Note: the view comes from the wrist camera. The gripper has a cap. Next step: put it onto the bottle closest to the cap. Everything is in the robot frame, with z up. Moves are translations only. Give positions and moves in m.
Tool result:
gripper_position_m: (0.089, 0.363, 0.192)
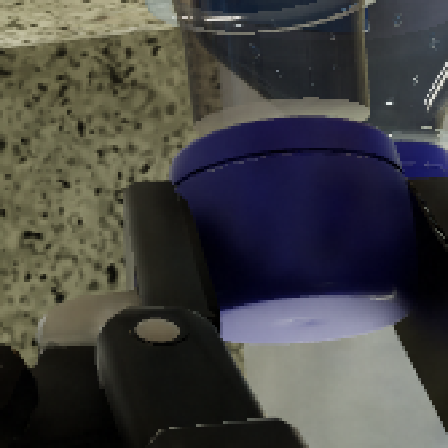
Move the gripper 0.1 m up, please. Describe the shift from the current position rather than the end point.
(0.000, 0.000, 0.100)
